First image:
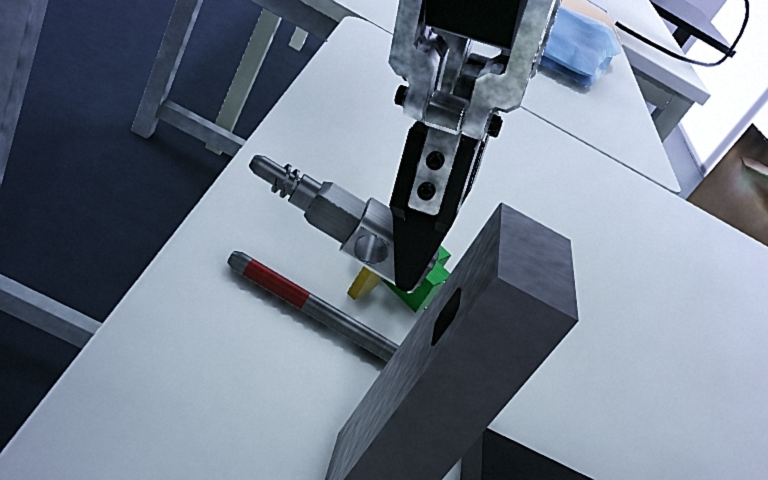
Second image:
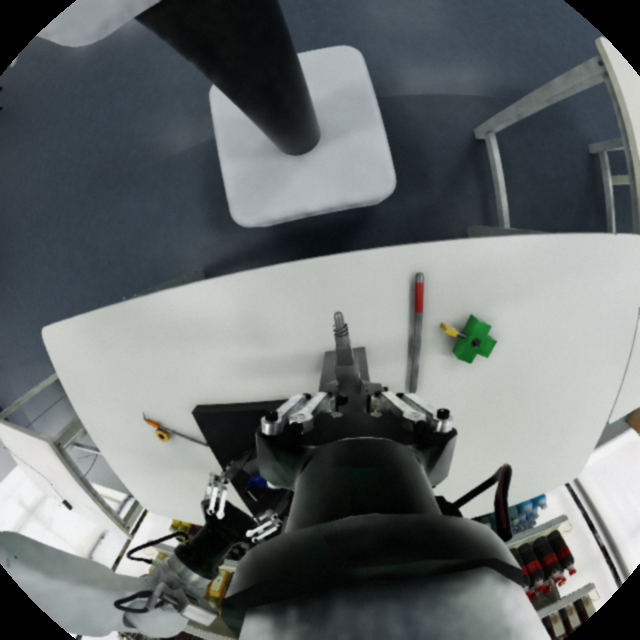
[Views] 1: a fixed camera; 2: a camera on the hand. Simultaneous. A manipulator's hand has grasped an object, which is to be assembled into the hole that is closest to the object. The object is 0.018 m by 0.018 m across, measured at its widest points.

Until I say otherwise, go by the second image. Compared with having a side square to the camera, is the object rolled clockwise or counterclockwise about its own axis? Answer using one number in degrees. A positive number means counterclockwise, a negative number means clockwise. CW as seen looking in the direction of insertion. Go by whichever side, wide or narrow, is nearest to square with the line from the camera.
-5
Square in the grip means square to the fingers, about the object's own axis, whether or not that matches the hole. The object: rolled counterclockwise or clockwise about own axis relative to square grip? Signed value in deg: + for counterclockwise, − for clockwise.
-1
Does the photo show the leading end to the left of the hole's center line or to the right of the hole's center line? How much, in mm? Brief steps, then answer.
Leading end at [350, 389], hole at [336, 399]
Gap along the axis ≈ 12.5 mm
Pushed straight in, it lands at [352, 401]
Its miss has a component of 14.8 px right
Scale that way ≈ 1.16 px/mm
Offset = 14.8 / 1.16 = 12.8 mm
Final answer: 12.8 mm right
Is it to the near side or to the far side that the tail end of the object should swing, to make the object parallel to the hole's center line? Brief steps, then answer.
Leading end at [350, 389]
50 mm back along its center line: [341, 336]
If it were straight, that would be at [342, 334]
The difference has a component of 1.9 px to the near side
At about 0.51 px/mm, that's 1.9 / 0.51 = 3.7 mm
Its tail end leans asin(3.7 / 50) = 4° that way, so its leading end points to the far side
Final answer: far side
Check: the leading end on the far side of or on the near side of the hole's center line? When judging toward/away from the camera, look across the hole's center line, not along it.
near side
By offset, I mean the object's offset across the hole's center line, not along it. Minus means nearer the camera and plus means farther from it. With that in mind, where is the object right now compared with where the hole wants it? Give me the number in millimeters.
-6.4 mm
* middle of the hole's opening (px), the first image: [446, 315]
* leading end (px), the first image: [425, 267]
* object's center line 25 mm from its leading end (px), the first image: [364, 229]
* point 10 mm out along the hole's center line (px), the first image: [420, 302]
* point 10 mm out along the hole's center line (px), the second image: [335, 390]
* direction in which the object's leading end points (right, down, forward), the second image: [0.18, 0.91, 0.38]
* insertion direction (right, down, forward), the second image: [0.17, 0.93, 0.32]
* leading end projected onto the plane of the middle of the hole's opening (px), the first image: [457, 283]
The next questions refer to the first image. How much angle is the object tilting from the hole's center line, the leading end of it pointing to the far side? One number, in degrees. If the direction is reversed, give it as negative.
+2
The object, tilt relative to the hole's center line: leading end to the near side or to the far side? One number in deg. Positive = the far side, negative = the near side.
+2
